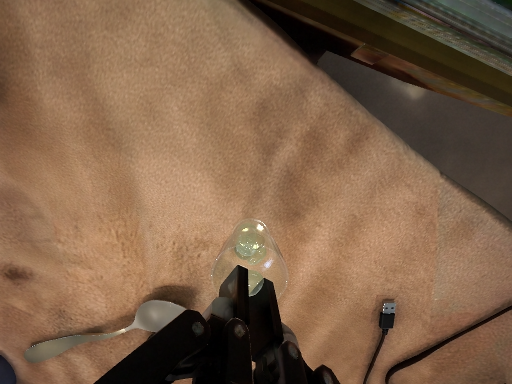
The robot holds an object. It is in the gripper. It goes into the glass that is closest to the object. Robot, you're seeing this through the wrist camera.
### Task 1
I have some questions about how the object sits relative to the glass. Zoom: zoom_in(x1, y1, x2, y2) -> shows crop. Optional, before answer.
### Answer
zoom_in(180, 200, 320, 340)
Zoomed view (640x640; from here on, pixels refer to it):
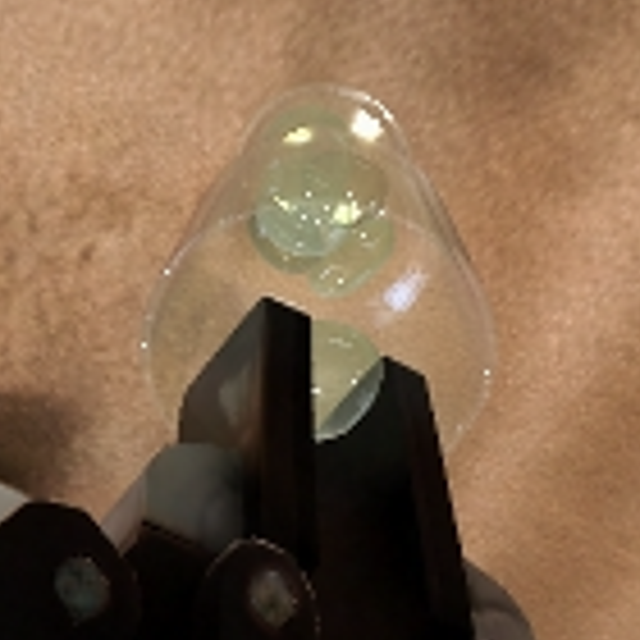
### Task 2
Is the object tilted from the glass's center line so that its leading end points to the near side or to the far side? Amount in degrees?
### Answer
2 deg to the near side
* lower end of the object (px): (315, 362)
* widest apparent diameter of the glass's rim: 336 px
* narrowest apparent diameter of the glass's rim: 282 px
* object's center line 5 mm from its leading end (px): (315, 388)
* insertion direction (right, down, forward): [-0.01, -0.29, 0.96]
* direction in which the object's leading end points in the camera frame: [-0.03, -0.33, 0.94]
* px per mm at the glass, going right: 7.0
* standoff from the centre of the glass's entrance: 4 mm
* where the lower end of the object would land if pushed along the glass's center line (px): (315, 342)
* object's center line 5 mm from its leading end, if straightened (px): (314, 387)
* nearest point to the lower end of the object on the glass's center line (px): (318, 376)
